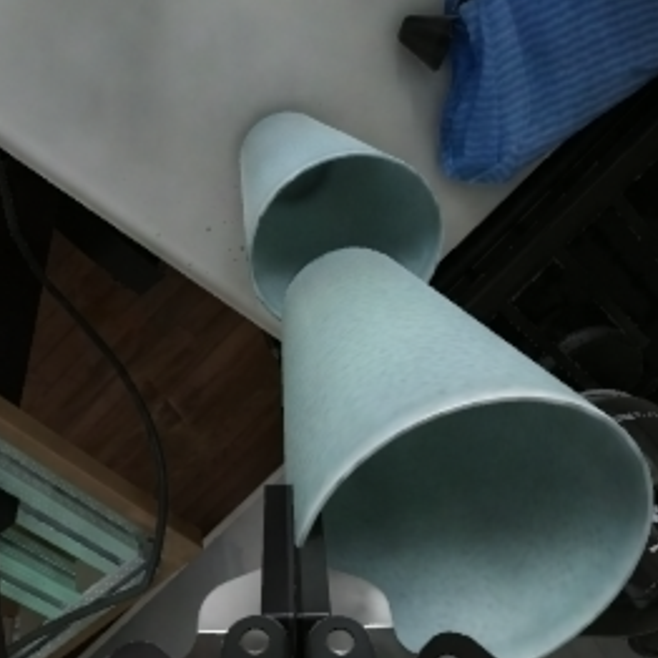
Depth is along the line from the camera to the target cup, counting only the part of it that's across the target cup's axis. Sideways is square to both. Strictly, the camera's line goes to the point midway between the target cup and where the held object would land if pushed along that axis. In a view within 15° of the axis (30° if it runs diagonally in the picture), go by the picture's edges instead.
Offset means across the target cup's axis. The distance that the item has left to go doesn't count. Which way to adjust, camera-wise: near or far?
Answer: Near.
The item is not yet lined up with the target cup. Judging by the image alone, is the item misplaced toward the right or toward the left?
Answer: Toward the left
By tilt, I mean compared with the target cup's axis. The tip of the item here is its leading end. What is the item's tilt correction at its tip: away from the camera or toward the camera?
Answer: The tip needs 6° toward the camera.
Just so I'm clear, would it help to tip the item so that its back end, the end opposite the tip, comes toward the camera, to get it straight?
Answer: No
